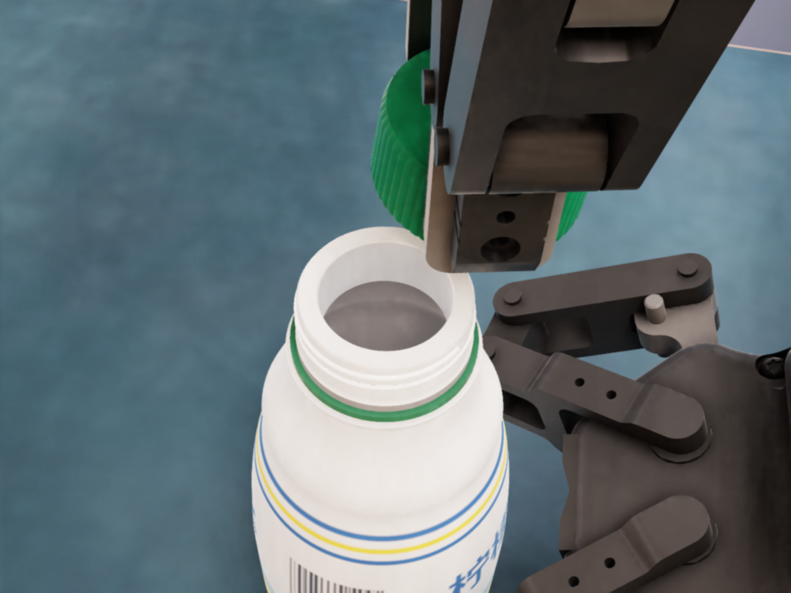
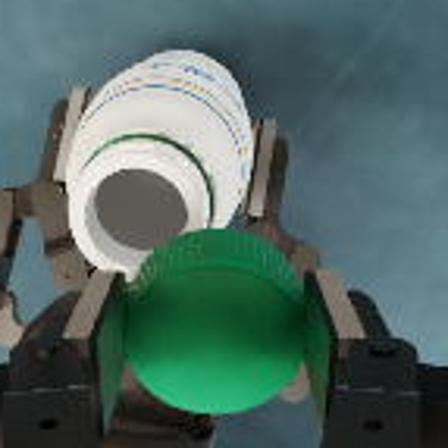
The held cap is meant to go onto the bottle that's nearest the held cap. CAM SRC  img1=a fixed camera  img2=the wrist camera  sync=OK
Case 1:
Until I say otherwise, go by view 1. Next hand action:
Swing the held cap's rear end 6° left, pivoting on its leading end. Shift the held cap 16 mm left and 22 mm toward the camera. Then slide it straight on.
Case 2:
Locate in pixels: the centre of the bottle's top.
[385, 293]
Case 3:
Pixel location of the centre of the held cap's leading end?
[477, 175]
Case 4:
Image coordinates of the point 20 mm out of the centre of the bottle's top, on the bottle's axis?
[387, 225]
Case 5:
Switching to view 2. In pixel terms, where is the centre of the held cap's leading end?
[215, 306]
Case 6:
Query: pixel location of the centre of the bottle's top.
[136, 219]
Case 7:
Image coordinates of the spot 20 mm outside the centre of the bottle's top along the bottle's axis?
[125, 245]
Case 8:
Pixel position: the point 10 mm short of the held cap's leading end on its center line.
[215, 329]
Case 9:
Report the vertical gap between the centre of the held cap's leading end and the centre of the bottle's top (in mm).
11 mm
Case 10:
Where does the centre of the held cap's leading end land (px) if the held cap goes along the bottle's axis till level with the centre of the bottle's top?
[215, 289]
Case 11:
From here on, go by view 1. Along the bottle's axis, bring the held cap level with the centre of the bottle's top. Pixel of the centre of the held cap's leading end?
[472, 212]
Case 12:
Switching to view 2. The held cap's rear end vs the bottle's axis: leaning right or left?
right
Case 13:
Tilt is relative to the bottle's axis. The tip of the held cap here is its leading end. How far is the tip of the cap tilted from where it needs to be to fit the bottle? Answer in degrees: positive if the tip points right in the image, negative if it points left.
-2°
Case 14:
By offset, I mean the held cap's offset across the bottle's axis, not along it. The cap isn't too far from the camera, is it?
Yes, it is.
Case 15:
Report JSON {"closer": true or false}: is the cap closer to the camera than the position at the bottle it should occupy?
{"closer": false}
